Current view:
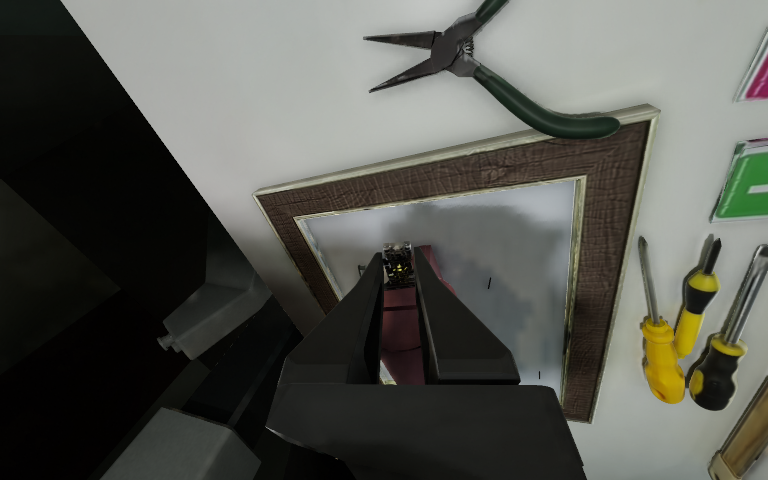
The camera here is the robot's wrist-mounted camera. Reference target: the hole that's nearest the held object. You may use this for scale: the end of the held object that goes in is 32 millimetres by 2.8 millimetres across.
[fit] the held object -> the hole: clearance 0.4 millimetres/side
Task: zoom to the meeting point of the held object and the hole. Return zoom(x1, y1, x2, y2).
zoom(360, 220, 470, 330)
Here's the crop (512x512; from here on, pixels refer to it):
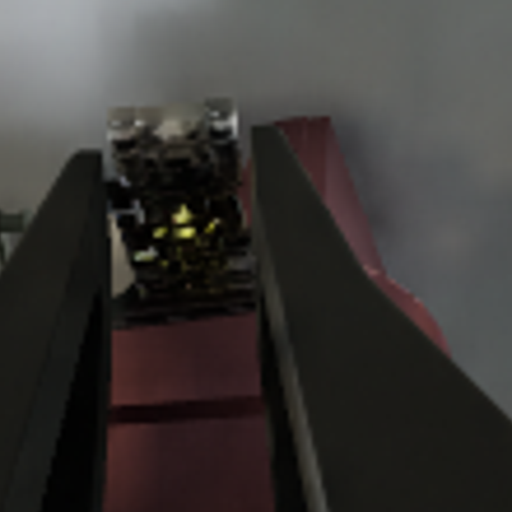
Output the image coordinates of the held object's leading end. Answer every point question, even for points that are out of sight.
(211, 310)
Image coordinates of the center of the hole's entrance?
(223, 408)
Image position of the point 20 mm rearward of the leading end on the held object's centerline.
(178, 217)
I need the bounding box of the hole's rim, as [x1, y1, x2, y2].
[108, 388, 349, 425]
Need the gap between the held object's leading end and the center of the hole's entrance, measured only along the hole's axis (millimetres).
11.5
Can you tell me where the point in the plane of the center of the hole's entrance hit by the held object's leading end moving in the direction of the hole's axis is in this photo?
(240, 374)
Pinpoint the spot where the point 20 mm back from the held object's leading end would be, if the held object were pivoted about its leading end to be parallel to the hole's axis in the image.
(156, 189)
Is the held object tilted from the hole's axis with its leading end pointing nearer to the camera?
No
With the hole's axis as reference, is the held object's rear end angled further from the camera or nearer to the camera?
Nearer
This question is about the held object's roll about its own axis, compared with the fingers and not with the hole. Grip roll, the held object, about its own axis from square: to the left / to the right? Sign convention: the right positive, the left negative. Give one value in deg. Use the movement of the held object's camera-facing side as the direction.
1
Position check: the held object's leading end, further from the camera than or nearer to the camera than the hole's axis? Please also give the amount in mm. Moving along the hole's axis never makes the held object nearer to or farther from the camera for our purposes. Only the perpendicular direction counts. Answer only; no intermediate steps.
4.3 mm further
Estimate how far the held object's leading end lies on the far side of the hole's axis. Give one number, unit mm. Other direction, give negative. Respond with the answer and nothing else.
4.3
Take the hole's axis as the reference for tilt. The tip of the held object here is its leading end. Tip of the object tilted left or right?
Left
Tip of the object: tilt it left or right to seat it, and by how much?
Right by 3°
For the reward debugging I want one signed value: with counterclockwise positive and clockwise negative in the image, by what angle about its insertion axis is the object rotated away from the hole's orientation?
10°
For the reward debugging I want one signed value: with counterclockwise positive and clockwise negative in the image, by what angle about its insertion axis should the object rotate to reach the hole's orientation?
-10°
